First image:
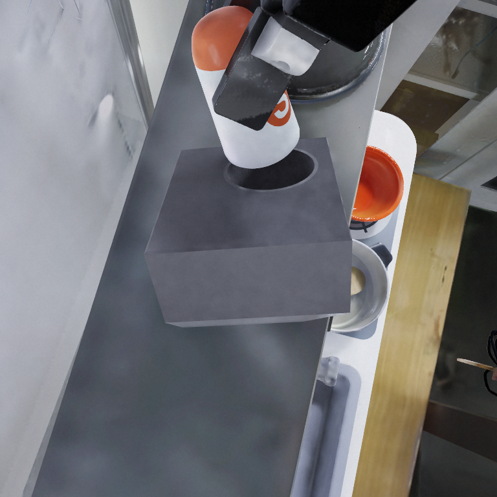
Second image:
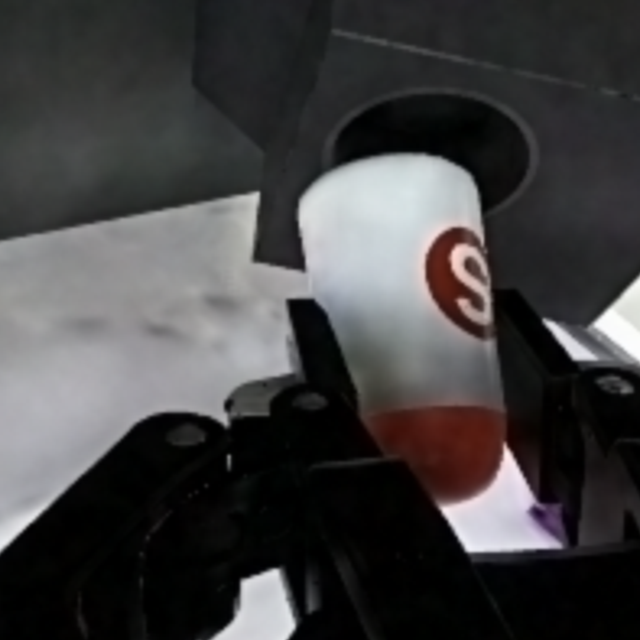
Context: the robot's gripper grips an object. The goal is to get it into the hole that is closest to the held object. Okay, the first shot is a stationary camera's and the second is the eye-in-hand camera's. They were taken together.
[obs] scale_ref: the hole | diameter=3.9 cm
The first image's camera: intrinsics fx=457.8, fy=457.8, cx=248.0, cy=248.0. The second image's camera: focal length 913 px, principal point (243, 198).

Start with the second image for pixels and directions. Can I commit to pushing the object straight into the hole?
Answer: No. Tilt the object's tail end 7.7° to the left and 13.9° toward the viewer, pivoting on its leading end. Shift the object 9 mm to the right. Then slide it straight in.
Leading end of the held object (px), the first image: (263, 145)
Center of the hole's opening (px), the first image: (270, 167)
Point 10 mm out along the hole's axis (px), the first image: (268, 146)
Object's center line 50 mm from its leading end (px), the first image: (226, 40)
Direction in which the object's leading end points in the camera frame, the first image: [0.29, 0.63, 0.72]
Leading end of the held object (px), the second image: (384, 190)
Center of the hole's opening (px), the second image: (427, 164)
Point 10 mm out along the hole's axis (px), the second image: (429, 202)
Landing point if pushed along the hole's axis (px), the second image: (384, 164)
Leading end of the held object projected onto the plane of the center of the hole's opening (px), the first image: (264, 159)
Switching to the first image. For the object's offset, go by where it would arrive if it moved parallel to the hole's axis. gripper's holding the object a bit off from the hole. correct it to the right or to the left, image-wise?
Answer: to the right
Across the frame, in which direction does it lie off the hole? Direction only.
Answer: left
